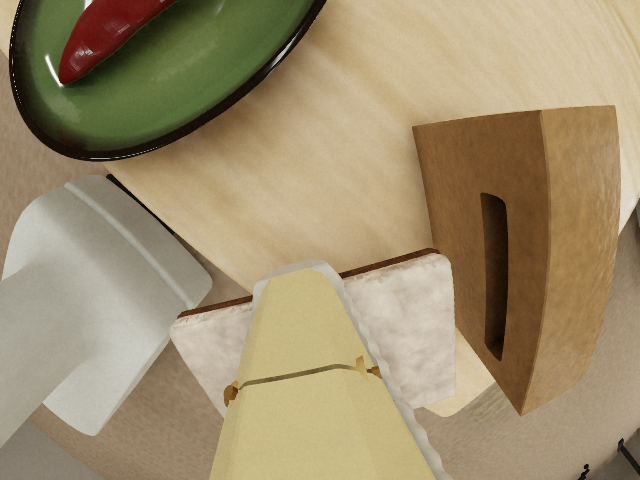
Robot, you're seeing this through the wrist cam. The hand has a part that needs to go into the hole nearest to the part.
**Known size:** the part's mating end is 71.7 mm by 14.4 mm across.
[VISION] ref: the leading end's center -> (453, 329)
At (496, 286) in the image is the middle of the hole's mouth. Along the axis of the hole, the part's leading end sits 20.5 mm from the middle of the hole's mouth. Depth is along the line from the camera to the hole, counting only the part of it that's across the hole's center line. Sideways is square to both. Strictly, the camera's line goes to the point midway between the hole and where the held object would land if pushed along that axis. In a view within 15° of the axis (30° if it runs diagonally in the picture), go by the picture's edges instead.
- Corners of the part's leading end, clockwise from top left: (439, 246), (454, 259), (459, 393), (449, 374)
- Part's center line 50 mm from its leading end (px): (332, 364)
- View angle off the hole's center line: 62.1°
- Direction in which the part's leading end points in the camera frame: [0.96, -0.27, -0.06]
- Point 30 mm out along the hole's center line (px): (428, 310)
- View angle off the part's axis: 73.8°
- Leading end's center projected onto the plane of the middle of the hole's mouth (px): (495, 313)
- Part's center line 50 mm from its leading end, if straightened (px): (331, 364)

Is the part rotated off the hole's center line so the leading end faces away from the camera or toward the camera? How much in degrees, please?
Toward, 1.5°

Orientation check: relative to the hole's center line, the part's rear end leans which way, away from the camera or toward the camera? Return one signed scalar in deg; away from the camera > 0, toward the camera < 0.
1.5

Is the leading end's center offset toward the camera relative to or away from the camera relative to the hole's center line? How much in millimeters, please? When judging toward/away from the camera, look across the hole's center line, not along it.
Away, 7.9 mm

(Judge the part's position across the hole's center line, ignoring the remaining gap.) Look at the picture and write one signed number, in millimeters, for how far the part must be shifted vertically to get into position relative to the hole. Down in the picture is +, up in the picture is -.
-10.2 mm
